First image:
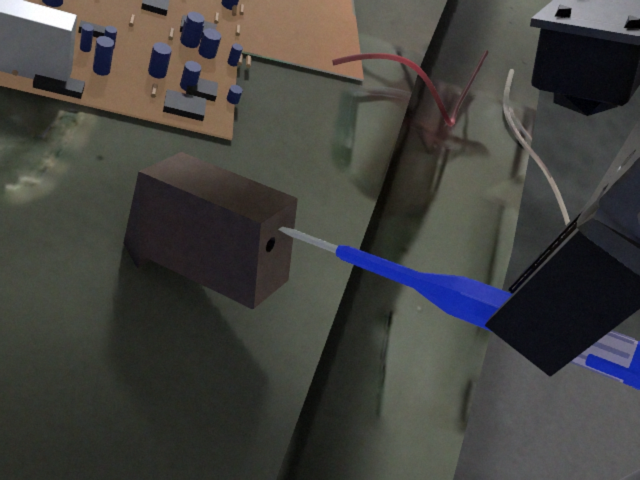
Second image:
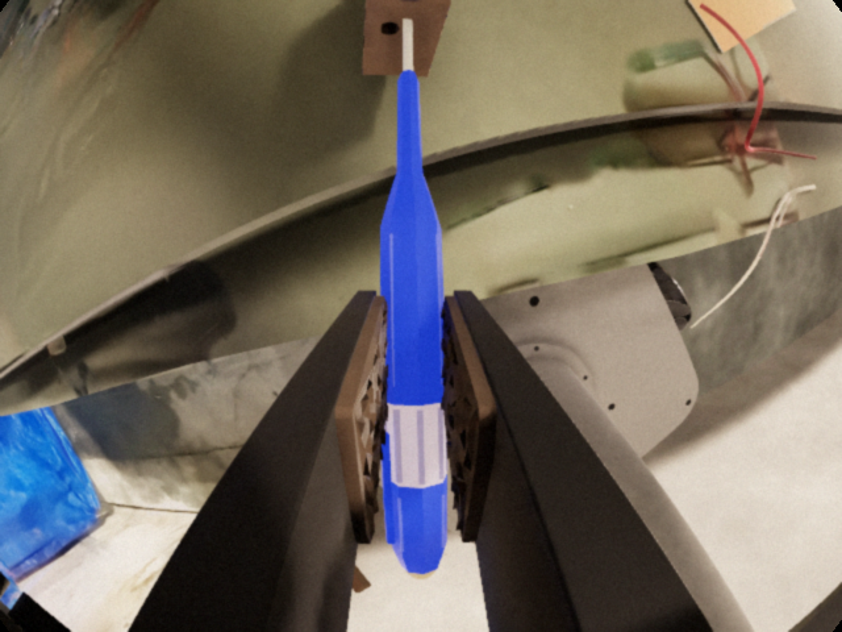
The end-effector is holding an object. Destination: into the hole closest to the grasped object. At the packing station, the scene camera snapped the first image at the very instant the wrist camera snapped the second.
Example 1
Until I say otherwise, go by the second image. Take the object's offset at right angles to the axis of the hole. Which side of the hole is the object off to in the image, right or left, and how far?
Right, 6 mm

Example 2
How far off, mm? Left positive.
-6 mm

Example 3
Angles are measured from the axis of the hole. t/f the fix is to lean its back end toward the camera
false

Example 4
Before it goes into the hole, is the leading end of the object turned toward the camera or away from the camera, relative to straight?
away

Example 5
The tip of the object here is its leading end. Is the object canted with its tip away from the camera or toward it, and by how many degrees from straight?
Tip away from the camera, 3°

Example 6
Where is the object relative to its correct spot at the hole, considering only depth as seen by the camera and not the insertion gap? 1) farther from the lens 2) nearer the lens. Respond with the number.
2

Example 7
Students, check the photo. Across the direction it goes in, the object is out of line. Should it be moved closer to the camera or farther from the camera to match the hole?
Farther

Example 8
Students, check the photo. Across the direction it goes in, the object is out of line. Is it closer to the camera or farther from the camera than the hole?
Closer
